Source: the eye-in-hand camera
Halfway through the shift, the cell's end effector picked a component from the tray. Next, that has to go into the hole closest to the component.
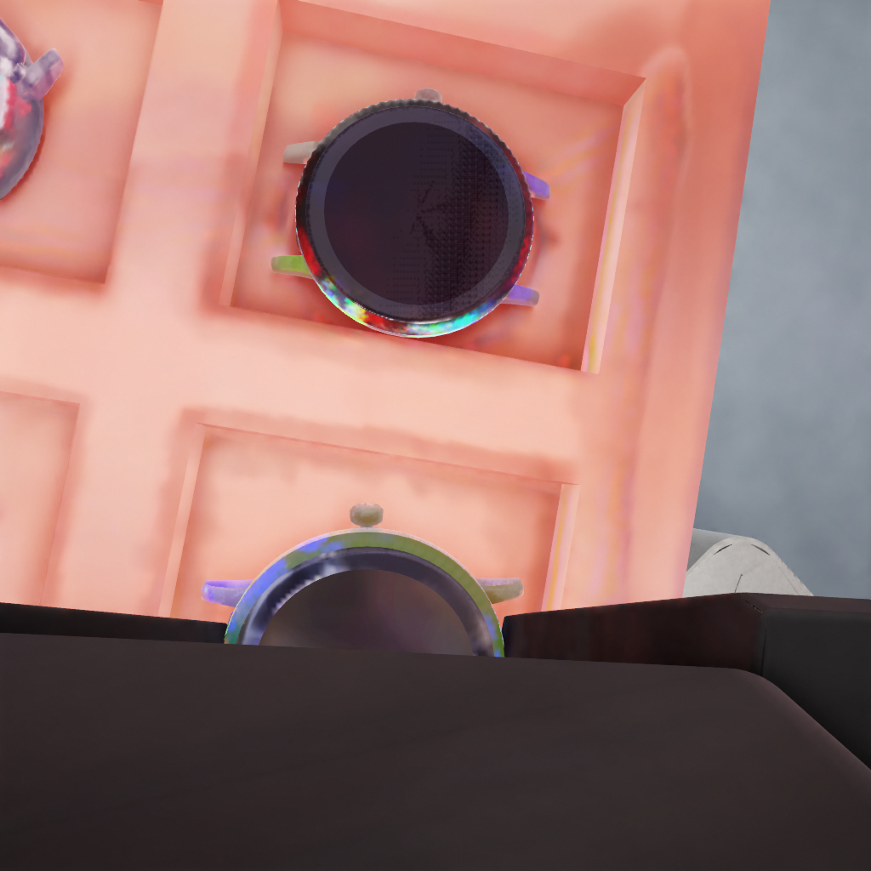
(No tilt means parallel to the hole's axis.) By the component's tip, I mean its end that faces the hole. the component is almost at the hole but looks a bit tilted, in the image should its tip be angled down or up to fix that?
its tip should be angled down.
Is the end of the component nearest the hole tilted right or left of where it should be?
right
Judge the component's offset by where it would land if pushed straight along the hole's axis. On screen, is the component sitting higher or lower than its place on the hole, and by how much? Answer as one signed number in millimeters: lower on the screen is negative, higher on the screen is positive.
-4 mm
